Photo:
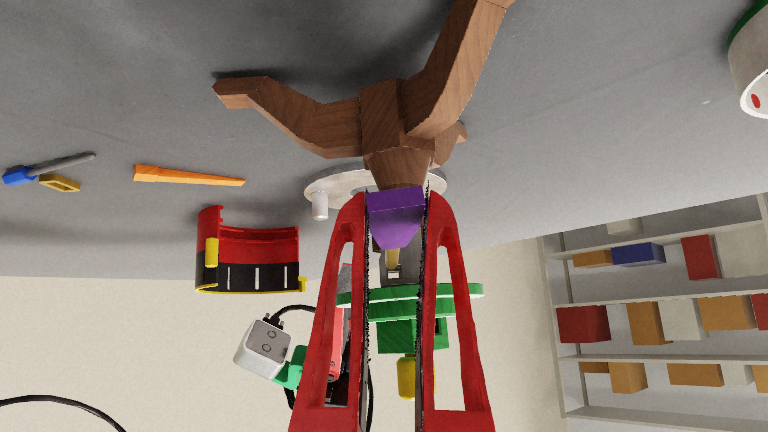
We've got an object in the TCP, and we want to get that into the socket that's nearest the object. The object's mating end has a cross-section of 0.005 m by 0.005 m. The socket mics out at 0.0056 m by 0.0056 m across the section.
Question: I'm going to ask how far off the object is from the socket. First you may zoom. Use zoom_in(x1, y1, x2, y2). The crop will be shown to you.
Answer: zoom_in(350, 210, 450, 310)
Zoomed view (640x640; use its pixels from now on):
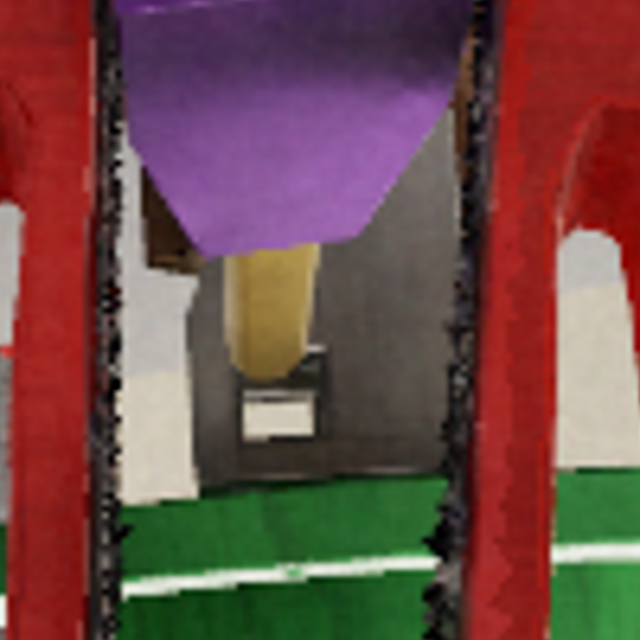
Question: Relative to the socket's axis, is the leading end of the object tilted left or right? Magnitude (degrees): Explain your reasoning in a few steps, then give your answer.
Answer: Leading end at (263, 345)
50 mm back along its center line: (279, 106)
If it were straight, that would be at (275, 214)
The difference has a component of 4.2 px right
At about 19.85 px/mm, that's 4.2 / 19.85 = 0.2 mm
Its back end leans asin(0.2 / 50) = 0° that way
Answer: 0 degrees
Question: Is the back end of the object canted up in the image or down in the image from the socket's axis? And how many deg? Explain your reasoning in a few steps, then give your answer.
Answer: Leading end at (263, 345)
50 mm back along its center line: (279, 106)
If it were straight, that would be at (275, 214)
The difference has a component of 109.7 px up in the image
At about 19.5 px/mm, that's 109.7 / 19.5 = 5.6 mm
Its back end leans asin(5.6 / 50) = 6° that way, so its leading end points down in the image
Answer: Up, 6 degrees
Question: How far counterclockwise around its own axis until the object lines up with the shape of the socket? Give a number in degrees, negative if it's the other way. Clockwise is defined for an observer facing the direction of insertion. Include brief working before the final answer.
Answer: Across its leading end, its midline runs from (235, 349) to (292, 341)
Matched to the socket, that would run from (234, 347) to (292, 344)
So it's rolled about 5° counterclockwise
Answer: -5
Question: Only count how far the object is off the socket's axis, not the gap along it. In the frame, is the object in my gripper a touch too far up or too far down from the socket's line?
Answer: up
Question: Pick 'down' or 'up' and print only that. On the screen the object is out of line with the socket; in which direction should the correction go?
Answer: down
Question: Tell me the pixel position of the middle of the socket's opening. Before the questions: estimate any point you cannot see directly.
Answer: (283, 394)
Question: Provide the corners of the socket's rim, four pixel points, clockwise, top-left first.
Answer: (238, 355), (322, 350), (327, 434), (243, 439)
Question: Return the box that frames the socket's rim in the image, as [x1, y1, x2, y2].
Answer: [238, 350, 327, 439]
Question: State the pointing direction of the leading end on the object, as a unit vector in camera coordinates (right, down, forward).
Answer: [0.00, 0.34, 0.94]
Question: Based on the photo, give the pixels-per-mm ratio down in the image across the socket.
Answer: 14.3
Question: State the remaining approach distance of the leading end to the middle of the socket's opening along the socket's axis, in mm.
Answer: Hard to tell when looking along the axis: about 0 to 19 mm. A side view would settle it.
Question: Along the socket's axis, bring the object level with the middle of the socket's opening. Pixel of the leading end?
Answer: (262, 364)
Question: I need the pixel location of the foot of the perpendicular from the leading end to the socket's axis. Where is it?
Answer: (285, 377)
